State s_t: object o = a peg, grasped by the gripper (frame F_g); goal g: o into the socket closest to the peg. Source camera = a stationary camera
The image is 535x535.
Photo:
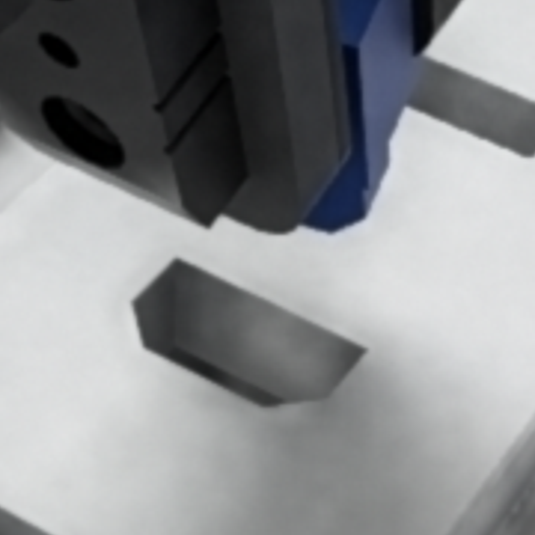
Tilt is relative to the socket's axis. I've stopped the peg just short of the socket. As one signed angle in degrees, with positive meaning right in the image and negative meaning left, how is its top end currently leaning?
-7°
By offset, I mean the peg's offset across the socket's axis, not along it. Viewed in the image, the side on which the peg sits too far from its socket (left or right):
Right
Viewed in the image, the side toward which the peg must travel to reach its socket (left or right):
Left
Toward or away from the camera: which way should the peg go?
Toward the camera
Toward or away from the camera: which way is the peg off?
Away from the camera
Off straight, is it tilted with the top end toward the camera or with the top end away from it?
Top toward
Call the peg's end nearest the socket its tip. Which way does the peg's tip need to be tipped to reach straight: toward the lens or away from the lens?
Toward the lens, by 11°.
